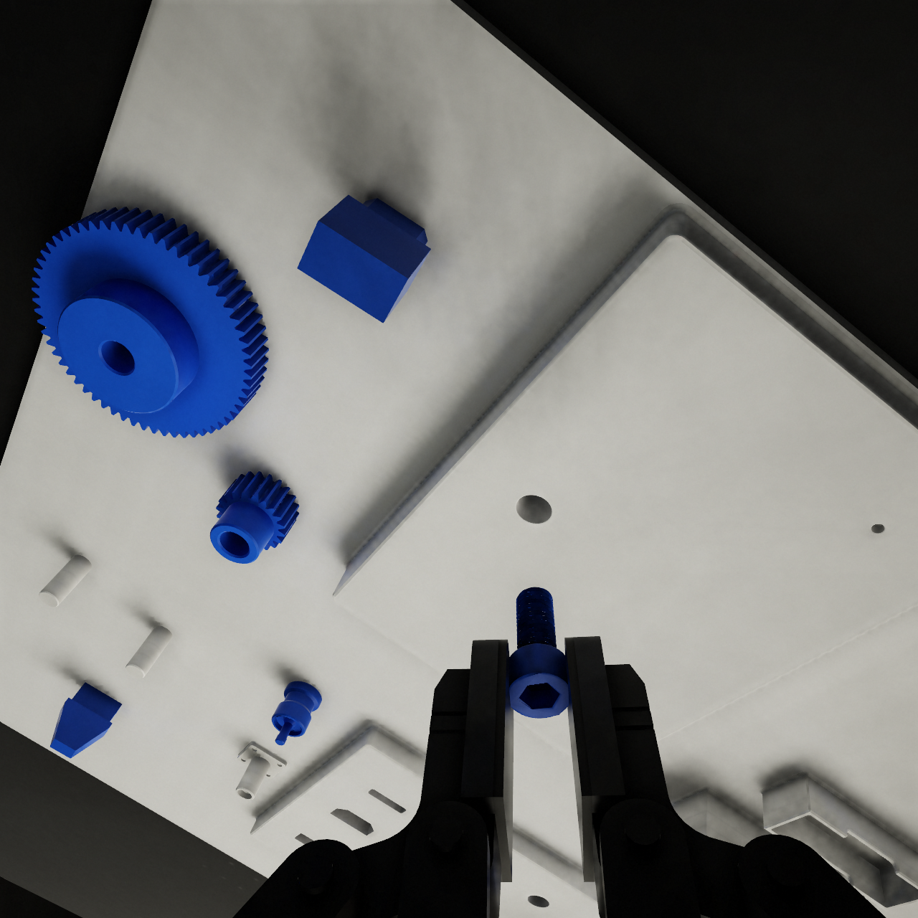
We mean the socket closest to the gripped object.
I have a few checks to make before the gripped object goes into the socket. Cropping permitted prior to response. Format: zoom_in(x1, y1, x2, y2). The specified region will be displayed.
zoom_in(360, 430, 670, 740)
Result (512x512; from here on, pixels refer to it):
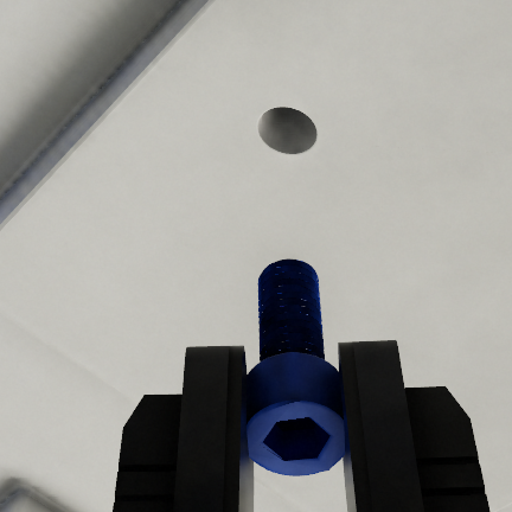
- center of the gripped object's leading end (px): (288, 280)
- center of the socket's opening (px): (287, 131)
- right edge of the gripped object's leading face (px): (318, 285)
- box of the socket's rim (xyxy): [258, 107, 315, 154]
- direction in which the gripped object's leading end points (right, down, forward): [0.05, -0.51, 0.86]
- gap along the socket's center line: 31 mm
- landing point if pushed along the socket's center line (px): (325, 136)

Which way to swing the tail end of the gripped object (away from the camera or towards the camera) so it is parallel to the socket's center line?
away

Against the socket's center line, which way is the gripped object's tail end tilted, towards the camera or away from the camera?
towards

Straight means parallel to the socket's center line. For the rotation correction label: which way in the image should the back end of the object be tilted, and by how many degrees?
Left, 11.2°

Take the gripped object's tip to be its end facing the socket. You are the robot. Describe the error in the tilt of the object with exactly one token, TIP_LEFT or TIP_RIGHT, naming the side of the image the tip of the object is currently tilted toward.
TIP_LEFT

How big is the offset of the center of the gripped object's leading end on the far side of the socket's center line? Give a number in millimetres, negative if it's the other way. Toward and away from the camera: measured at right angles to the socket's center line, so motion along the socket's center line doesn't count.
-1

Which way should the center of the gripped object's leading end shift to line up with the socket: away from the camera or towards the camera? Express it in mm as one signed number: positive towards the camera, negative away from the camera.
-1
